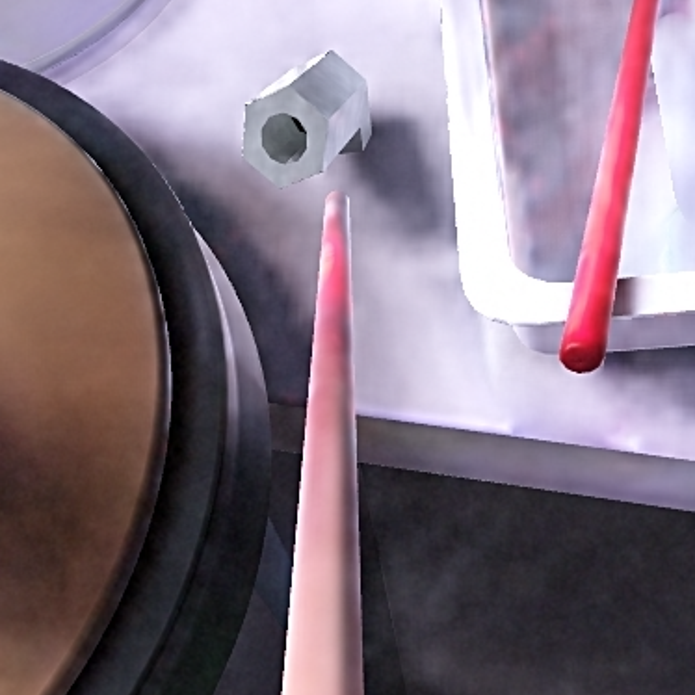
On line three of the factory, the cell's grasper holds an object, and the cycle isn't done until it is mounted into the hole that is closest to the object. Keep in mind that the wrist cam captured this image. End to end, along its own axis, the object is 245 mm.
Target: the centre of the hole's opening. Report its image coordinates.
(283, 139)
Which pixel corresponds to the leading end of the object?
(337, 201)
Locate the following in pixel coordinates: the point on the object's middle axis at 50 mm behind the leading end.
(335, 276)
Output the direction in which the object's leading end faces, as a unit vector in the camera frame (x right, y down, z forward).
[0.05, -0.62, 0.78]
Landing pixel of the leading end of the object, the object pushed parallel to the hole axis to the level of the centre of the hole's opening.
(339, 197)
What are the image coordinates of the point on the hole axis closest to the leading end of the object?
(281, 141)
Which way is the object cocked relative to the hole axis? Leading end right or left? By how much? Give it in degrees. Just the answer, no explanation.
Left, 12.5°
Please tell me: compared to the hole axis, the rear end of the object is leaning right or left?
Right
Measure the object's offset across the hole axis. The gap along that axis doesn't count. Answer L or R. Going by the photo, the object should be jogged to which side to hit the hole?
L
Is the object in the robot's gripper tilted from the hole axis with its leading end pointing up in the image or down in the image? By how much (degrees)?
Up, 0.7°
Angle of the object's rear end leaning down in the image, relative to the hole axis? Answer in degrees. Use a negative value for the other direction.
0.7
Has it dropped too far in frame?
Yes
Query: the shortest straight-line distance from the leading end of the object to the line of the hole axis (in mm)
21 mm
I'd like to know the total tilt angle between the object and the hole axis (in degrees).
12.5°
